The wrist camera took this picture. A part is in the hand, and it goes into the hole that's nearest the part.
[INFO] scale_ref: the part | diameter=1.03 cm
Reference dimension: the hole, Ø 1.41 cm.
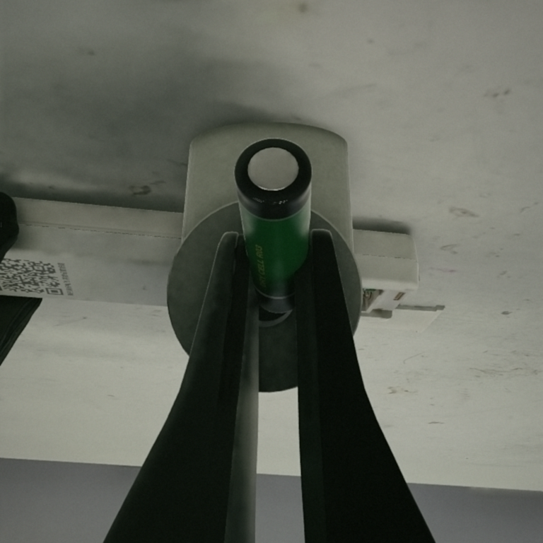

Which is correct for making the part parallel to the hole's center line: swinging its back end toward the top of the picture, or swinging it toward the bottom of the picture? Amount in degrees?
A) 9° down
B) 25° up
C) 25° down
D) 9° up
C
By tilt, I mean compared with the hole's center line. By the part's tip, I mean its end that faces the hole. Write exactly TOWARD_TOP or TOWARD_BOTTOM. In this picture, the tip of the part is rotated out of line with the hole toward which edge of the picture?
TOWARD_BOTTOM
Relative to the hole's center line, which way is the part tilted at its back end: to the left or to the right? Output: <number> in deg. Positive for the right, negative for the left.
-1
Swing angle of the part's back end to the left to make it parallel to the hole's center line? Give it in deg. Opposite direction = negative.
-1
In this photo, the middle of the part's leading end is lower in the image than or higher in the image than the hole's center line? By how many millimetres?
1.8 mm higher
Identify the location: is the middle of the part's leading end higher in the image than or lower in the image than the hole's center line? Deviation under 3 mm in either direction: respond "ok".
ok
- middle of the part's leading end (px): (279, 291)
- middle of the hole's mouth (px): (264, 295)
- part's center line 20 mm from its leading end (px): (277, 247)
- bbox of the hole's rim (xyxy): [232, 263, 295, 326]
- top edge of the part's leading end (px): (279, 268)
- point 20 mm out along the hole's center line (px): (260, 302)
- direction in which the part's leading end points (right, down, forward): [0.03, 0.40, 0.92]
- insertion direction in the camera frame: [0.02, -0.03, 1.00]
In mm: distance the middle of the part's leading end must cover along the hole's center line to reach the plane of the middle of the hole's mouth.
Unclear from nearly end-on: about 8 to 23 mm. A look from the side would help.
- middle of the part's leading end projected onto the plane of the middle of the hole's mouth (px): (280, 287)
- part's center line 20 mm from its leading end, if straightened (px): (278, 299)
